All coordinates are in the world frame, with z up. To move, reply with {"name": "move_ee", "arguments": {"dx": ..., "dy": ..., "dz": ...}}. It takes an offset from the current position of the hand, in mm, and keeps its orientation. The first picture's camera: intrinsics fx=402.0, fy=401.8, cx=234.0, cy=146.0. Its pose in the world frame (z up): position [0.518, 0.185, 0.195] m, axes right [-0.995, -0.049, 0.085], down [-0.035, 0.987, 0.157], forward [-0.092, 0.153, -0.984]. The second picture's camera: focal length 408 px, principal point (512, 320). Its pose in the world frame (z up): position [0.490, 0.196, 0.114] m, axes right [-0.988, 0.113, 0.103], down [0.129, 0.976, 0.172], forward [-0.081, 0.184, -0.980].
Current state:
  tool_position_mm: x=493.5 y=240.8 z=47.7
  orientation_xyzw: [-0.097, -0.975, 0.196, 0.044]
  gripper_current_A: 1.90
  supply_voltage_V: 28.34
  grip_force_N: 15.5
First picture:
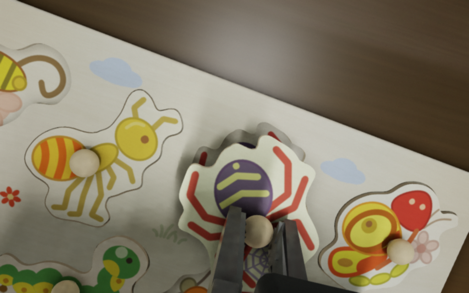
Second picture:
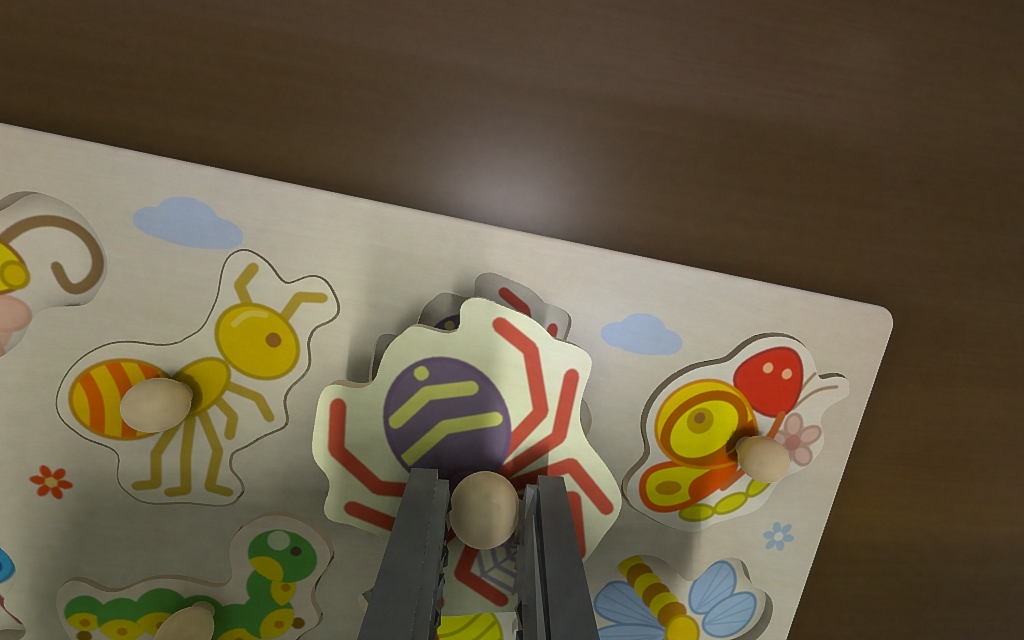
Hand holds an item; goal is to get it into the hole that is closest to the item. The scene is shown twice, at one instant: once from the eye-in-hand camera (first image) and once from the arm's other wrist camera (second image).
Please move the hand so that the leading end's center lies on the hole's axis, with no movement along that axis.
{"name": "move_ee", "arguments": {"dx": -3.8, "dy": -1.8, "dz": 0.0}}

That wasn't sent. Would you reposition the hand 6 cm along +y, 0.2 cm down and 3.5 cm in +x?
{"name": "move_ee", "arguments": {"dx": 35.0, "dy": 60.0, "dz": -2.0}}
